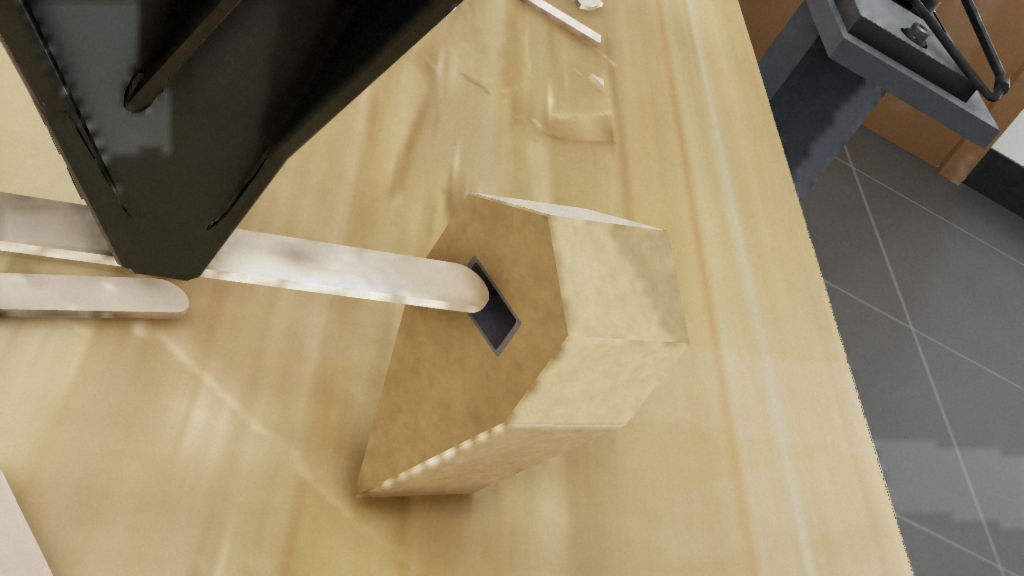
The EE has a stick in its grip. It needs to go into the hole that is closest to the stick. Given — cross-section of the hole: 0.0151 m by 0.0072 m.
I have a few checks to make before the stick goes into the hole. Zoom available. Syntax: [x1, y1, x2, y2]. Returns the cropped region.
[260, 60, 590, 390]
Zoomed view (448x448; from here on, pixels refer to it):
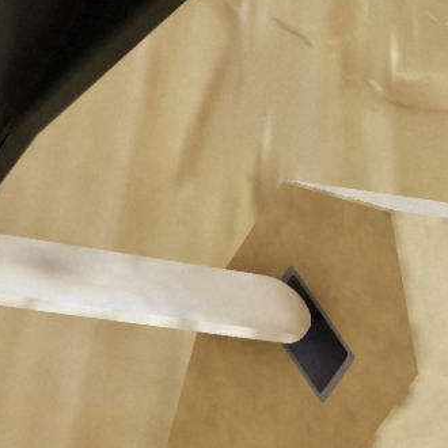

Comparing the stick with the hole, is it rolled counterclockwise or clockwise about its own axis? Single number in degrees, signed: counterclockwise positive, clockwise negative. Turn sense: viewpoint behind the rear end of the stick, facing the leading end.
-6

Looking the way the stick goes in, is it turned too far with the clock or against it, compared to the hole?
With it

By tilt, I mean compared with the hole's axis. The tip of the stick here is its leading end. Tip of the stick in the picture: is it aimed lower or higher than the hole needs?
lower

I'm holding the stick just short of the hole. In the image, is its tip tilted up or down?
Down

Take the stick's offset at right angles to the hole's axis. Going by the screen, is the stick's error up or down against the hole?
The error is up on the screen.

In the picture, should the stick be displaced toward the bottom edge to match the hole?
Yes

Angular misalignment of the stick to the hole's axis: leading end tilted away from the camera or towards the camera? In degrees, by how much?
5 deg towards

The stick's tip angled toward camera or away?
toward

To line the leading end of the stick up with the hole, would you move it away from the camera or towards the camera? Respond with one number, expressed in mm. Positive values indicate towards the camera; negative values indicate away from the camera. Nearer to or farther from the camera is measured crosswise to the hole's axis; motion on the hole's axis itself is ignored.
-3

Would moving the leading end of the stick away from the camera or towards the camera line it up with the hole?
away
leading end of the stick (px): (305, 313)
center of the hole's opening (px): (306, 333)
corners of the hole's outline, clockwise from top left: (293, 273), (349, 354), (320, 395), (265, 313)
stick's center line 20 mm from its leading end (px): (173, 294)
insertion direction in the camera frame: [0.72, 0.06, 0.69]
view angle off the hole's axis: 47 deg
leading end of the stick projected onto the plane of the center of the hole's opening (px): (322, 314)
